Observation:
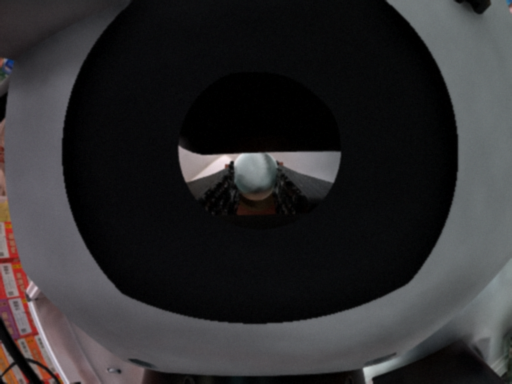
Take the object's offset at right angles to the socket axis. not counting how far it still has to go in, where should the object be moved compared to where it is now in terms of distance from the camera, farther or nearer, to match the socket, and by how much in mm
nearer, 2.0 mm
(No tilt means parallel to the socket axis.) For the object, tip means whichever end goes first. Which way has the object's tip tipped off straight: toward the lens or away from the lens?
Away from the lens, by 14°.
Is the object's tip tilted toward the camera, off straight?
No.
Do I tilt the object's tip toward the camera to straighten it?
Yes.
